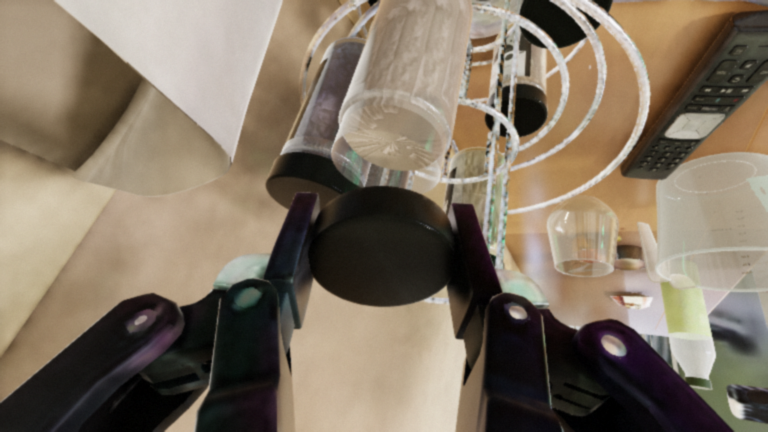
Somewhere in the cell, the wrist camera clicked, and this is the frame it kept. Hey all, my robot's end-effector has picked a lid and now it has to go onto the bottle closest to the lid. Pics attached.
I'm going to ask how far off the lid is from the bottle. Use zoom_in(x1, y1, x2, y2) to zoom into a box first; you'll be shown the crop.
zoom_in(270, 40, 520, 290)
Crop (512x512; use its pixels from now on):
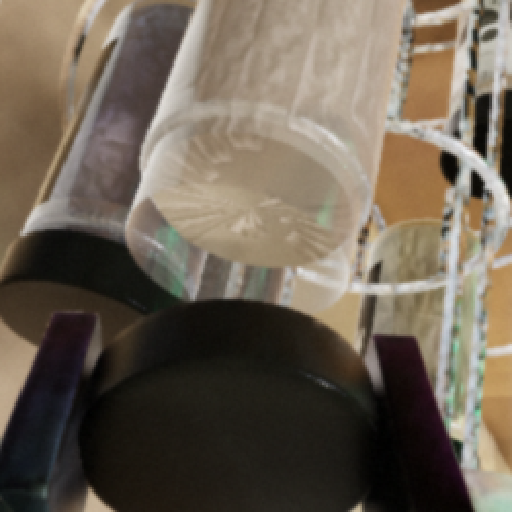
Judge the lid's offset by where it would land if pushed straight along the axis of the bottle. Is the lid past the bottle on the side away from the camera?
Yes
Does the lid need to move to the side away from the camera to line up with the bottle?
No
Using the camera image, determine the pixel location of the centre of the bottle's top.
[249, 209]
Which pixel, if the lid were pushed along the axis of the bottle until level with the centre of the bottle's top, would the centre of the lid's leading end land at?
[275, 222]
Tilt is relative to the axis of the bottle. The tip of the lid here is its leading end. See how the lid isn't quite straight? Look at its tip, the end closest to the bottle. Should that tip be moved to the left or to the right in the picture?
Right
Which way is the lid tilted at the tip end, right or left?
Left
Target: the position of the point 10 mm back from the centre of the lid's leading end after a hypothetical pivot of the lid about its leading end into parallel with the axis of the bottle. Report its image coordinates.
[216, 466]
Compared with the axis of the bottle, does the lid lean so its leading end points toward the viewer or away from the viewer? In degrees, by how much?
22° away
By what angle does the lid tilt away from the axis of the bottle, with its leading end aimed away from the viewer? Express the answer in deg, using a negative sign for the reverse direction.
22
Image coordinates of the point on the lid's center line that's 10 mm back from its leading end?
[229, 457]
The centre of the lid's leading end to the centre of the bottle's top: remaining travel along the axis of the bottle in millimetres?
37.4 mm
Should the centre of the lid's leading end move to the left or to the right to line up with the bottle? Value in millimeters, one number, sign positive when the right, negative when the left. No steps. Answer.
-5.2
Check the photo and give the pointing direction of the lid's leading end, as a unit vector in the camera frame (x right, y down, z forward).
[0.02, -0.70, 0.72]
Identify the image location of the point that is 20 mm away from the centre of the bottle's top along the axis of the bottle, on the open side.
[225, 302]
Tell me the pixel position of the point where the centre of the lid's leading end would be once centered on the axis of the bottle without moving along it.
[200, 395]
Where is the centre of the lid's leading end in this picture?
[231, 407]
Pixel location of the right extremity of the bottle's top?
[349, 234]
